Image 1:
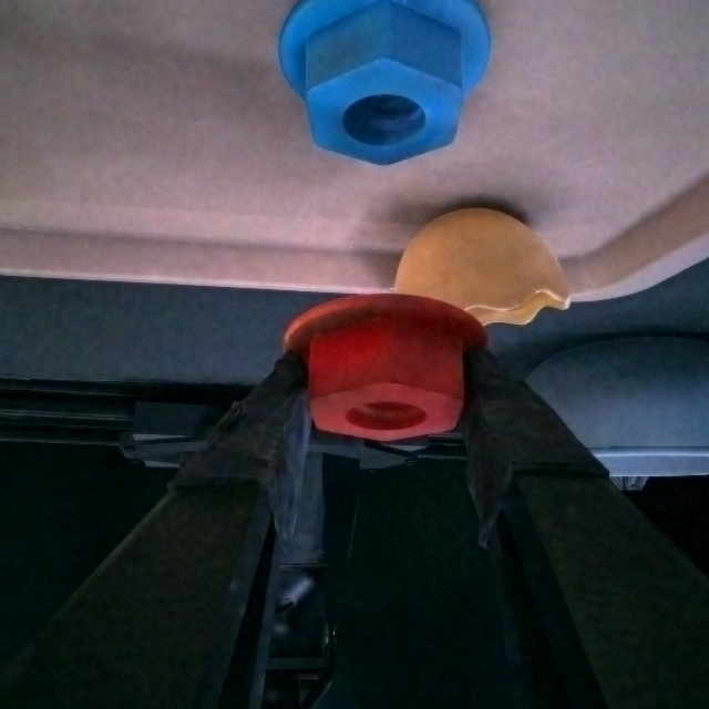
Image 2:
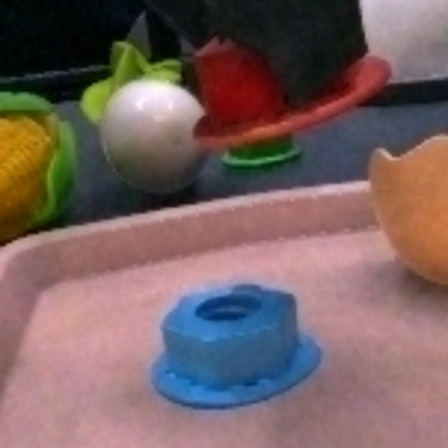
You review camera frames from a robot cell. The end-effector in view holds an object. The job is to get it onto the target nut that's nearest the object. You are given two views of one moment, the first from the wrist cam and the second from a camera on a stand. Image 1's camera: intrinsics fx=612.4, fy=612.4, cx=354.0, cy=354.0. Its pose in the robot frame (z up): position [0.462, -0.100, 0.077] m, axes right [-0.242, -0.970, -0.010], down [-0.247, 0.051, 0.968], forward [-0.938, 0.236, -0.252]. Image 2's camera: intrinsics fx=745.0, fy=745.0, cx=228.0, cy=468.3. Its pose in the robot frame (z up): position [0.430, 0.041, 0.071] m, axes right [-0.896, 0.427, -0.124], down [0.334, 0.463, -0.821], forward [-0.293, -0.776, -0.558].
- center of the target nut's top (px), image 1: (383, 122)
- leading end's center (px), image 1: (385, 343)
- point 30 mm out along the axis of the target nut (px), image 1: (384, 300)
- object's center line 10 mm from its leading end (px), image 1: (385, 398)
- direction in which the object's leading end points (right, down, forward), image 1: [0.02, -0.90, 0.44]
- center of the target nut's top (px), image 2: (228, 307)
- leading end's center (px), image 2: (290, 108)
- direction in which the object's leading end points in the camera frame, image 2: [0.31, 0.76, 0.57]
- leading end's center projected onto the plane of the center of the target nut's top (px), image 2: (303, 290)
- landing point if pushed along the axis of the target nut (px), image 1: (384, 173)
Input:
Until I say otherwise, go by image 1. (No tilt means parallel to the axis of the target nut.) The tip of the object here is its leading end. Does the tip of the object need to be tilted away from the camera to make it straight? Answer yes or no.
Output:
no
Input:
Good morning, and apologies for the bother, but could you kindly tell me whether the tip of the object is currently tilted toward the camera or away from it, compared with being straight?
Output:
Away
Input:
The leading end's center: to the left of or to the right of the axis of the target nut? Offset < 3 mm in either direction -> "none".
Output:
none
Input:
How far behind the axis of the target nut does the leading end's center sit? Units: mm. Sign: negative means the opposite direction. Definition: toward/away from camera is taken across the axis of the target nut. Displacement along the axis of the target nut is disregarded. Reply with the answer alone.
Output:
15.2
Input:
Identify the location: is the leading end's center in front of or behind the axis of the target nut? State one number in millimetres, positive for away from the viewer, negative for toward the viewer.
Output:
15.2
